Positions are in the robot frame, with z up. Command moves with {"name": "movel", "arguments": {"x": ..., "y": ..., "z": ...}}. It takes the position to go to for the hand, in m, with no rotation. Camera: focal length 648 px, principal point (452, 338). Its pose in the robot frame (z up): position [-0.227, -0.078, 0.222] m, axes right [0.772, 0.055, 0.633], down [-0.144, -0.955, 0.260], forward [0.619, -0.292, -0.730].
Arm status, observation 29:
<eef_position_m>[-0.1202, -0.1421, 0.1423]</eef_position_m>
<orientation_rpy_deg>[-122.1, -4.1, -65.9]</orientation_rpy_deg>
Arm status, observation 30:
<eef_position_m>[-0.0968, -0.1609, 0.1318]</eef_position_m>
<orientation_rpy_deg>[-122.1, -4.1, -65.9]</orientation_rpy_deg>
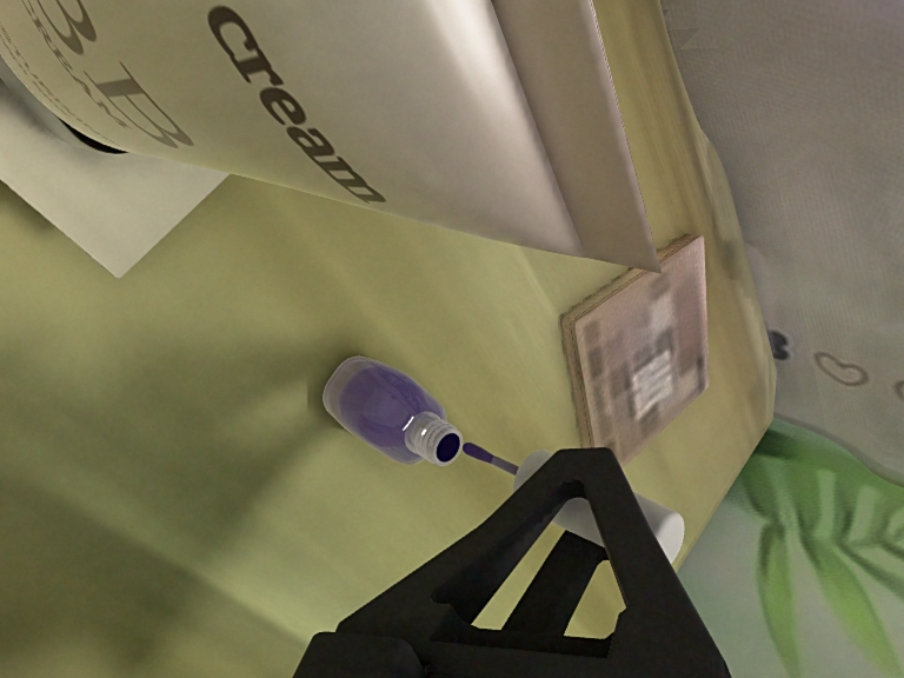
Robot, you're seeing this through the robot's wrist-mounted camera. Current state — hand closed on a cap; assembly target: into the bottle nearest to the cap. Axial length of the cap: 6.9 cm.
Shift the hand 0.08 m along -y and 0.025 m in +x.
{"name": "movel", "arguments": {"x": -0.0718, "y": -0.2409, "z": 0.1318}}
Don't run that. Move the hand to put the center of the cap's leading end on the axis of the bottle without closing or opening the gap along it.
{"name": "movel", "arguments": {"x": -0.1034, "y": -0.1595, "z": 0.1318}}
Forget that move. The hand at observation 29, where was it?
[-0.1202, -0.1421, 0.1423]
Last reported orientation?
[-122.1, -4.1, -65.9]
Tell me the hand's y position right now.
-0.1609
